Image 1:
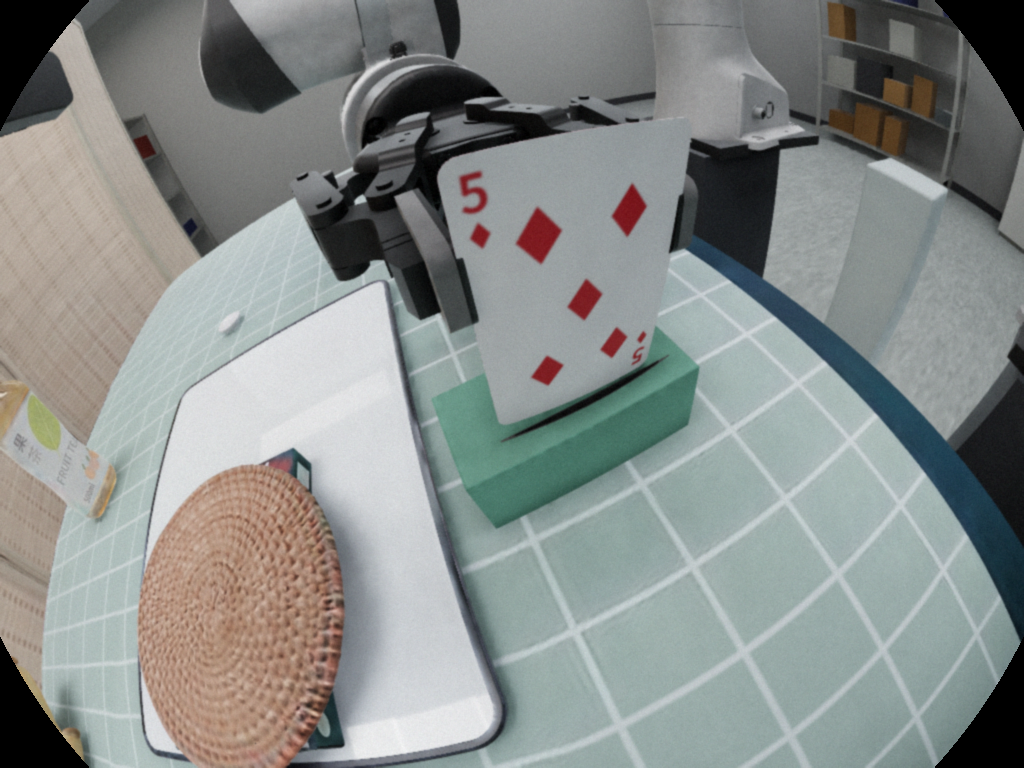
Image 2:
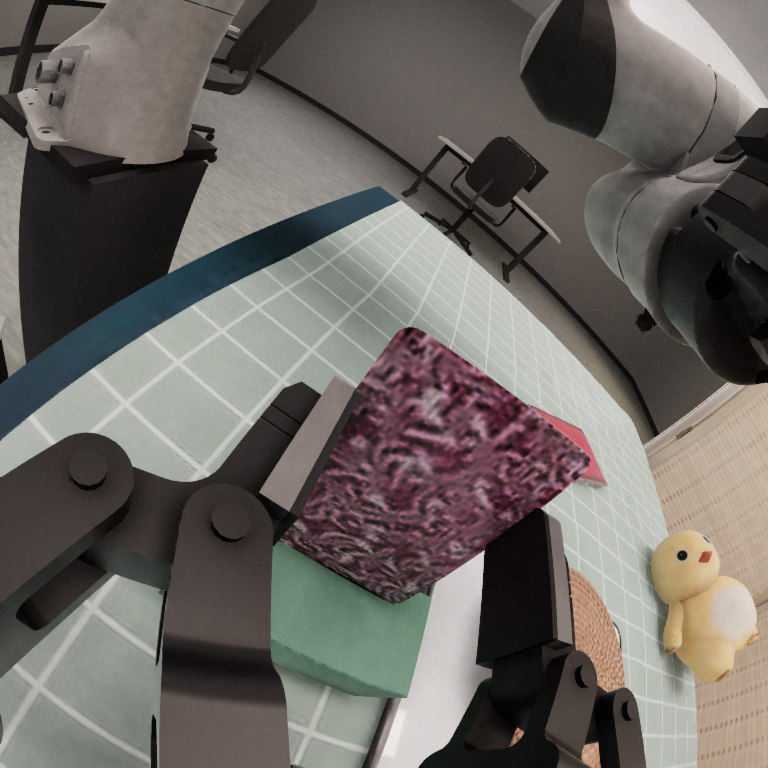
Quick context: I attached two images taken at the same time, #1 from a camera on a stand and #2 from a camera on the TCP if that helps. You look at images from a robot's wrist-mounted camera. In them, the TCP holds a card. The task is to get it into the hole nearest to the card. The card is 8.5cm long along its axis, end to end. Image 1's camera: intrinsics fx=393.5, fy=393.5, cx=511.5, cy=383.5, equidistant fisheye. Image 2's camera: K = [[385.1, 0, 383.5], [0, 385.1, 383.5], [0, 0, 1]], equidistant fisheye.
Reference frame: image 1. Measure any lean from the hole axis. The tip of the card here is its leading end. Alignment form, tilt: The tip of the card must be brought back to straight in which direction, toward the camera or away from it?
The tip must be brought back 6° toward the camera.
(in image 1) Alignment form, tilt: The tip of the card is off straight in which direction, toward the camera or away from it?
The tip is off straight by 6° away from the camera.
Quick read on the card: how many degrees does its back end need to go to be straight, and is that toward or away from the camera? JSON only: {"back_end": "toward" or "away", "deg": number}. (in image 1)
{"back_end": "away", "deg": 6}
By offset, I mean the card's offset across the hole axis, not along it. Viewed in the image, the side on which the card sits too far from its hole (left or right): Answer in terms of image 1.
Left
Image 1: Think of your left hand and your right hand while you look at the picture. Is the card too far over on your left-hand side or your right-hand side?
It's too far over on the left-hand side.
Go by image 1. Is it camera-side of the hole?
No.
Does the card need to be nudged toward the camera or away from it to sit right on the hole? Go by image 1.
Toward it
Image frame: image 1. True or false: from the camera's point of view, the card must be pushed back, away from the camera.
False
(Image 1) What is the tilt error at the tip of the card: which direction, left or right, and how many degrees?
Left, 7°
